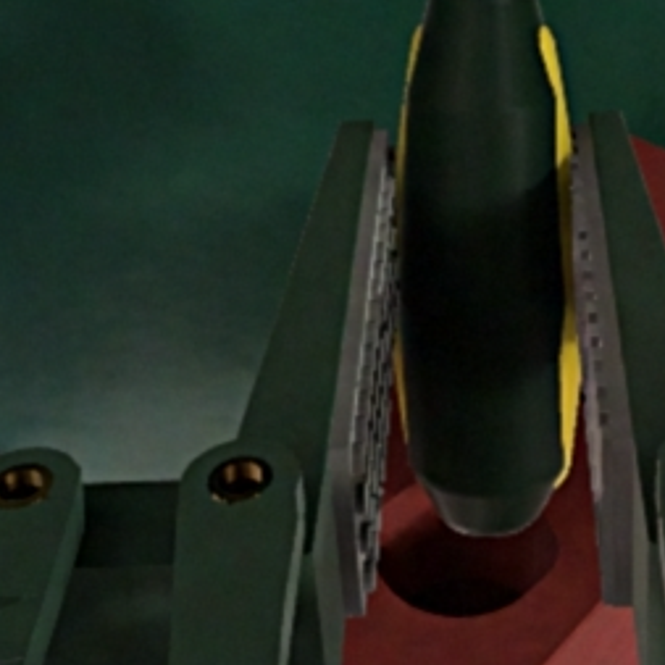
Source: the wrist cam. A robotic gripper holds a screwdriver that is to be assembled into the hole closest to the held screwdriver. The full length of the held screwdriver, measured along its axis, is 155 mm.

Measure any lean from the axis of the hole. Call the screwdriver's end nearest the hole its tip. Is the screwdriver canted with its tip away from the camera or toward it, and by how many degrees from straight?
Tip toward the camera, 19°
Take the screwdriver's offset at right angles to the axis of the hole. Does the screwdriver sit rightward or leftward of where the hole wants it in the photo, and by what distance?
Rightward, 4.0 mm
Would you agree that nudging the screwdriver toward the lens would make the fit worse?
No
